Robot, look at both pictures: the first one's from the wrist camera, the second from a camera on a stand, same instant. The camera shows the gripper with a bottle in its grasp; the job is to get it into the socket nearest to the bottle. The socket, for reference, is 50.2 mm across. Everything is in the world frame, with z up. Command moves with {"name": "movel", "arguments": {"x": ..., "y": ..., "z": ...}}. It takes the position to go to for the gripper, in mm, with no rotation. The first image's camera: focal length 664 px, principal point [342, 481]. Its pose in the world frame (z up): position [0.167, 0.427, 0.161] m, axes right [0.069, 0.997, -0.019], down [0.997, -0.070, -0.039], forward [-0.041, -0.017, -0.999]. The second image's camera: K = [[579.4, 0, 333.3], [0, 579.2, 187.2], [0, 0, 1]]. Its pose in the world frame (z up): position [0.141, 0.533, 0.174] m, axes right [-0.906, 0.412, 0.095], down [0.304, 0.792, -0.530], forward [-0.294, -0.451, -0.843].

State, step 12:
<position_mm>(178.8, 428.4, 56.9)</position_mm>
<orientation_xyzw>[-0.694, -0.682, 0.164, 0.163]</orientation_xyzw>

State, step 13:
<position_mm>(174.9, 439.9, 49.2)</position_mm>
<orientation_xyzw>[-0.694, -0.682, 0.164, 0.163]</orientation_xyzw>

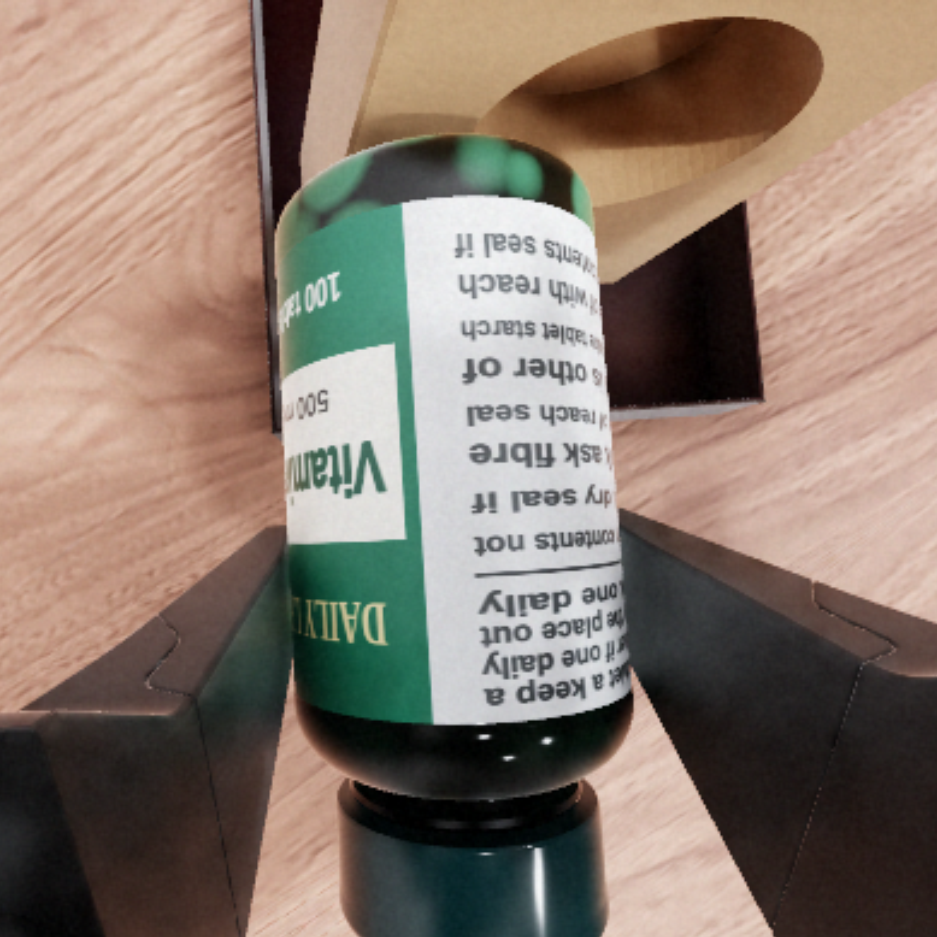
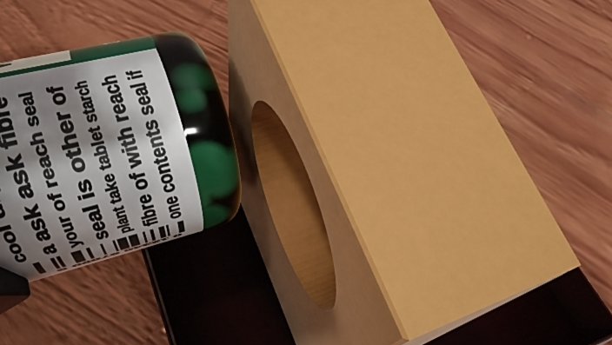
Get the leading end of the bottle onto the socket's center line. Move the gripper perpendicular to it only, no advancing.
{"name": "movel", "arguments": {"x": 174.9, "y": 470.8, "z": 53.0}}

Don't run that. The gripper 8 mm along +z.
{"name": "movel", "arguments": {"x": 174.9, "y": 439.9, "z": 57.2}}

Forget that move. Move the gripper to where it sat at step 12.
{"name": "movel", "arguments": {"x": 178.8, "y": 428.4, "z": 56.9}}

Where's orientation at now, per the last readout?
[-0.694, -0.682, 0.164, 0.163]
